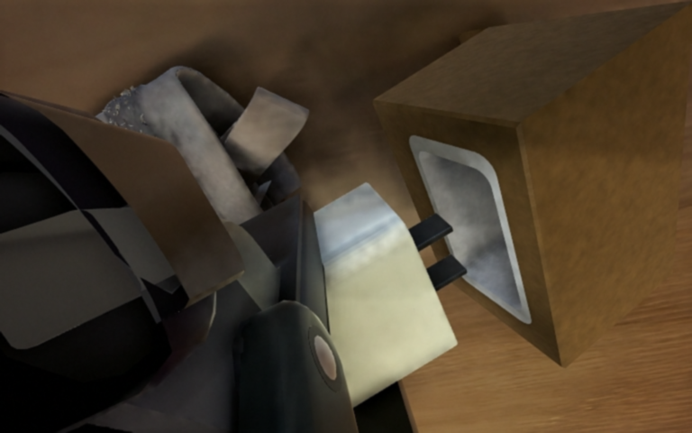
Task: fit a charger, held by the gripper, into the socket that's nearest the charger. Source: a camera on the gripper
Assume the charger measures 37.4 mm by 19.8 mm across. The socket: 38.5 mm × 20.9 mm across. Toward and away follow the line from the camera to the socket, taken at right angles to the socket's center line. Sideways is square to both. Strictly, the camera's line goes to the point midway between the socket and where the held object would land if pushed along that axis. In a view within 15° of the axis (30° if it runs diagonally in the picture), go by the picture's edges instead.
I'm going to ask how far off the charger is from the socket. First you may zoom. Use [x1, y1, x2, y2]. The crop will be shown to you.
[210, 10, 590, 390]
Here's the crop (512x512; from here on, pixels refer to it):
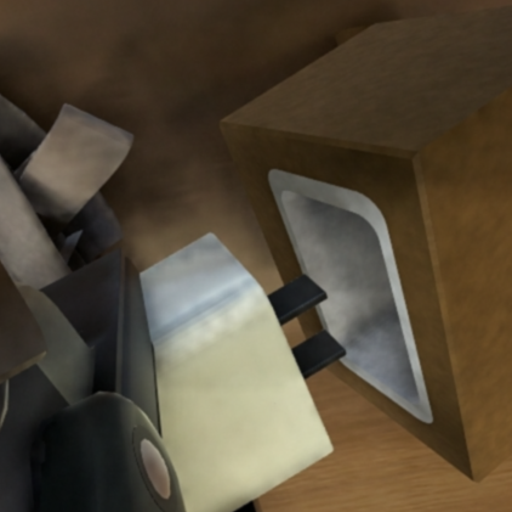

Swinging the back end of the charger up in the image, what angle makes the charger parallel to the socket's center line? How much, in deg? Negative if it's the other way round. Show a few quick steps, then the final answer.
Leading end at (326, 314)
20 mm back along its center line: (215, 380)
If it were straight, that would be at (223, 391)
The difference has a component of 13.5 px up in the image
At about 6.8 px/mm, that's 13.5 / 6.8 = 2.0 mm
Its back end leans asin(2.0 / 20) = 6° that way, so its leading end points down in the image
=> -6

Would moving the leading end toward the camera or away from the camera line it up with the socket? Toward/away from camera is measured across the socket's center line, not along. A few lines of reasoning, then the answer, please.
Leading end at (326, 314), socket at (350, 300)
Gap along the axis ≈ 5.5 mm
Pushed straight in, it lands at (353, 294)
Its miss has a component of 6.1 px toward the camera
Scale that way ≈ 2.63 px/mm
Offset = 6.1 / 2.63 = 2.3 mm
=> away

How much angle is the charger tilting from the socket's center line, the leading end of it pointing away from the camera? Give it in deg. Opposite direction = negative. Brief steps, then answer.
If it were straight, the charger would be seen about 69° from end-on
It's seen about 76° from end-on
Its back end leans 76 - 69 = 7° away from the camera, so its leading end points toward the camera
=> -7

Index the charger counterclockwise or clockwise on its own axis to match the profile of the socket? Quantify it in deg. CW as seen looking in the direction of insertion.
counterclockwise, 3 degrees

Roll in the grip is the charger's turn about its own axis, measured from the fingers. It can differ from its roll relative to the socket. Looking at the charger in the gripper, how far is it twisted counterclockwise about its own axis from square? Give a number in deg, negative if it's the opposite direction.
-8

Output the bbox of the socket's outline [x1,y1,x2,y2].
[276, 186, 423, 411]

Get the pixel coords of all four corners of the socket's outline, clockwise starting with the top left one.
(276, 186), (373, 218), (423, 411), (336, 351)

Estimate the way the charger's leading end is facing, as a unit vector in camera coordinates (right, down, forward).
[0.86, -0.51, 0.04]
